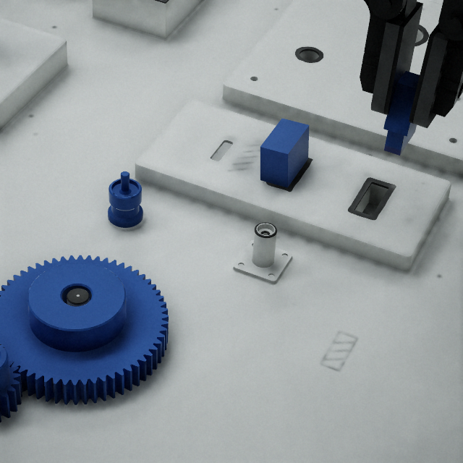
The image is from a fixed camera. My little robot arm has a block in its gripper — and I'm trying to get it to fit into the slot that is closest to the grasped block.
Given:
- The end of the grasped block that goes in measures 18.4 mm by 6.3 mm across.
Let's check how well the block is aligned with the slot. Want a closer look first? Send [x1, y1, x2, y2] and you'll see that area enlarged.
[233, 50, 463, 280]
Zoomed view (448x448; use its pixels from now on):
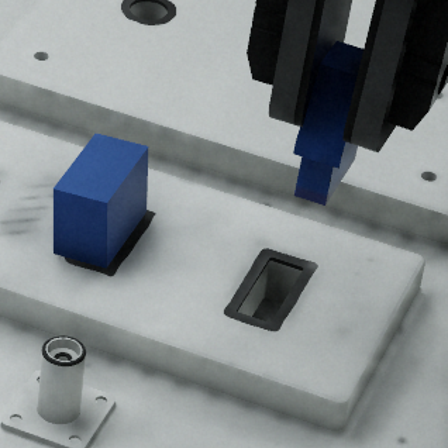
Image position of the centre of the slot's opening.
[270, 289]
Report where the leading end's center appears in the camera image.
[324, 177]
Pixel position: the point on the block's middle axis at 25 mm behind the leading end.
[347, 66]
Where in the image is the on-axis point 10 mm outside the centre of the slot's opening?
[276, 250]
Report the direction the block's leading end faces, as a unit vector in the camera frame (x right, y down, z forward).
[-0.09, 0.78, 0.62]
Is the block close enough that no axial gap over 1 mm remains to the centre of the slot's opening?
no
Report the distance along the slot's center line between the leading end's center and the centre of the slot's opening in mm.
29 mm
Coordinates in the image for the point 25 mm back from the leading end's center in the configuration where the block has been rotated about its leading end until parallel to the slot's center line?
[343, 70]
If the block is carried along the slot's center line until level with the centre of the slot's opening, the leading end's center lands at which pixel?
[305, 292]
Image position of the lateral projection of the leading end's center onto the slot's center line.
[288, 174]
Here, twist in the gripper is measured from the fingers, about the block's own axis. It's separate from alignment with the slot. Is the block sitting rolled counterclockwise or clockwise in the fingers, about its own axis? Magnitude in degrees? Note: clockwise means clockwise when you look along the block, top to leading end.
0.0°
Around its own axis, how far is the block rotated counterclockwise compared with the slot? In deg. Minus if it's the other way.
0.5
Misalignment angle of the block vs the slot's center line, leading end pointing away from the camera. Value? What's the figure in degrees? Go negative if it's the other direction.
-3.6
